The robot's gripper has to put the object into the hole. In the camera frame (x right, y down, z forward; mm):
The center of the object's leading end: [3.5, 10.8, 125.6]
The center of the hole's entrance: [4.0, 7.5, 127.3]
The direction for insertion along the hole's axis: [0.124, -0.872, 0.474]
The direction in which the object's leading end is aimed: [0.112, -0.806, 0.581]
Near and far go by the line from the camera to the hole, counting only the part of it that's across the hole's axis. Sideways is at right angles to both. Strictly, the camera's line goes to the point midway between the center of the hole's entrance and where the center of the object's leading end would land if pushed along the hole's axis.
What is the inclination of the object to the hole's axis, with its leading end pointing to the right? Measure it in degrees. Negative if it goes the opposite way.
0
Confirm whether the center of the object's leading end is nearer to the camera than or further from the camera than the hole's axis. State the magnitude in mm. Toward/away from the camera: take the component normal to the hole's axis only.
0 mm
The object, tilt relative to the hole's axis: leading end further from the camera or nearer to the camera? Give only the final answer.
further
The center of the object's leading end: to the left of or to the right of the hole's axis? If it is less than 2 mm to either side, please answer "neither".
neither
